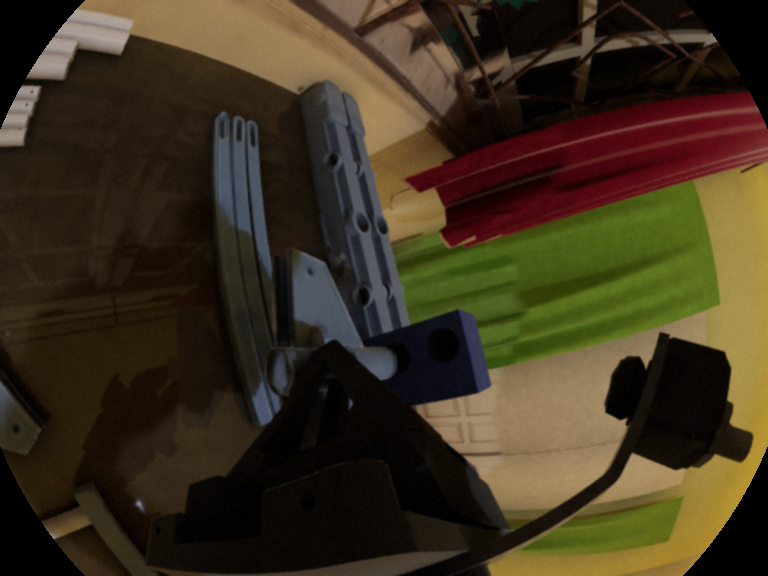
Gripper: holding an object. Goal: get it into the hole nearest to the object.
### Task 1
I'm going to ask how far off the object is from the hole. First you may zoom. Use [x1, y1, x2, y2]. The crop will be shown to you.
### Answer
[340, 320, 440, 420]
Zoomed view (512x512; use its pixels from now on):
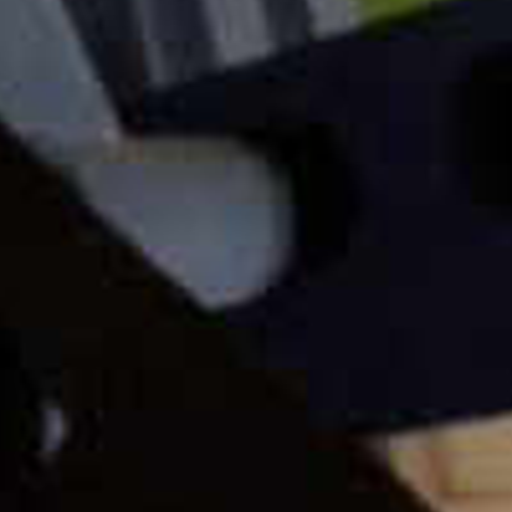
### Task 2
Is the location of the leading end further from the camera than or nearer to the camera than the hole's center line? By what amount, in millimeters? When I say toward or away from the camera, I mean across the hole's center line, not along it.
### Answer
0.0 mm
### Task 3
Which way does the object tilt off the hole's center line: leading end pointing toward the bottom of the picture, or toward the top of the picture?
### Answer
Up
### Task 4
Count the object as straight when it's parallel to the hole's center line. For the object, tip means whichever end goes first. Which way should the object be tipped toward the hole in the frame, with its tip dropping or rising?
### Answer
dropping
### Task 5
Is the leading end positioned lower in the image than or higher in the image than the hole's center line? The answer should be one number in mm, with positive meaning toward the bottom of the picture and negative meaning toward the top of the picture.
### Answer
3.6
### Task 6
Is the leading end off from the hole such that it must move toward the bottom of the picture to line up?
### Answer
No
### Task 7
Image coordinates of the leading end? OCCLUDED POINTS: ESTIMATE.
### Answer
[222, 221]
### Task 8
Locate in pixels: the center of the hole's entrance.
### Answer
[282, 194]
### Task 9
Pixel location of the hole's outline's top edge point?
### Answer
[281, 111]
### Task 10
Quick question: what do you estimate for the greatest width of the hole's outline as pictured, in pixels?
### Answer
166
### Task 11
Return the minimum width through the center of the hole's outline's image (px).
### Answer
142
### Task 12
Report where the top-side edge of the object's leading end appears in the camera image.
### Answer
[218, 137]
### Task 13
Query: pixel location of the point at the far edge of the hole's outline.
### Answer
[213, 196]
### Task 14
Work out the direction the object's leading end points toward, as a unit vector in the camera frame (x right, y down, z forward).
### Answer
[0.54, 0.15, 0.83]
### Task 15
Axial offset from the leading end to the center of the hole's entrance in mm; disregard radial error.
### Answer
16.1 mm
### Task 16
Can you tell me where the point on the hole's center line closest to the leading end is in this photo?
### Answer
[221, 195]
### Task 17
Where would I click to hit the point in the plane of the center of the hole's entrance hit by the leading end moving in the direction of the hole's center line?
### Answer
[283, 219]
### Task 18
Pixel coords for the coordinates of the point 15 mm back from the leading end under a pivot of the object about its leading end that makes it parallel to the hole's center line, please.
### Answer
[157, 222]
